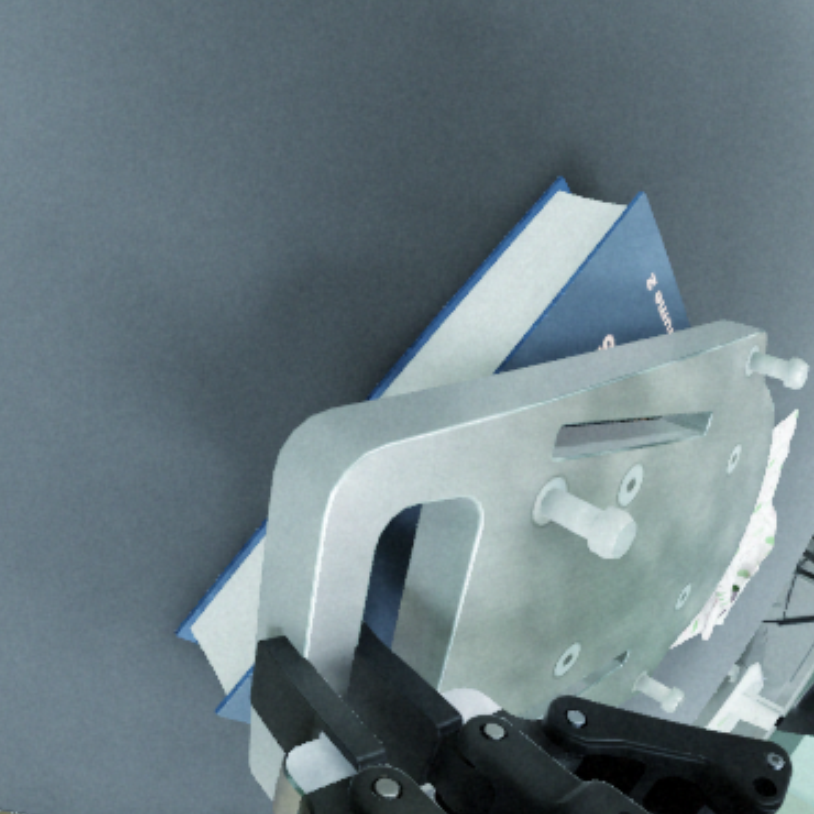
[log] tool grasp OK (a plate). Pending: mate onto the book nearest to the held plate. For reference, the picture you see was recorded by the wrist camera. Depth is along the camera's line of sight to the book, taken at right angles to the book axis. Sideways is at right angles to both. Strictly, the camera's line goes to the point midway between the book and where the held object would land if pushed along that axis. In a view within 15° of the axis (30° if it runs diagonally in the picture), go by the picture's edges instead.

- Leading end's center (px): (594, 543)
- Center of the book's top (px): (547, 545)
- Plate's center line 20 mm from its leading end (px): (637, 565)
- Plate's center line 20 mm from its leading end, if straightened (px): (634, 568)
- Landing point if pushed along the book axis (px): (549, 513)
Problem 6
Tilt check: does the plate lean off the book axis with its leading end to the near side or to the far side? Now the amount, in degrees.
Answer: 1° to the near side
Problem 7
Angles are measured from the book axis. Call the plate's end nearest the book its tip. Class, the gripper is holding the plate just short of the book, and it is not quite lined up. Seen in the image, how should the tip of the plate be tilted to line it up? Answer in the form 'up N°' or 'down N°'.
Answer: up 4°
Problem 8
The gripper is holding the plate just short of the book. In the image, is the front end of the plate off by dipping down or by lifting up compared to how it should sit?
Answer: down
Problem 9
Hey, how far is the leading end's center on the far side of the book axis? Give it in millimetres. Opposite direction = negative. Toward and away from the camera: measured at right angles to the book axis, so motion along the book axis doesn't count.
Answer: -14
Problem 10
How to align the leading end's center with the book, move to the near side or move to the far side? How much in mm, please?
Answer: 14 mm to the far side
